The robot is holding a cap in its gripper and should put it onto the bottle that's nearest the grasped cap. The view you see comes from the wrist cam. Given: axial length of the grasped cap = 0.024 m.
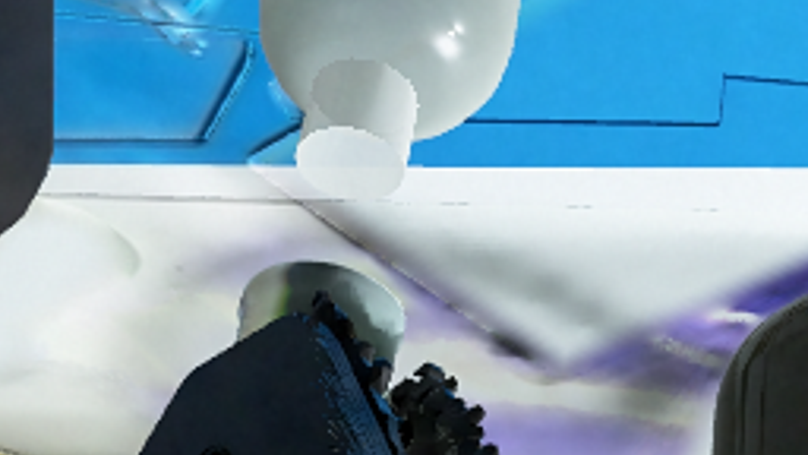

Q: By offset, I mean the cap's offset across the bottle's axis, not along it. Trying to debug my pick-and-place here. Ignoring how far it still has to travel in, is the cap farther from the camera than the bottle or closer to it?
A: Closer
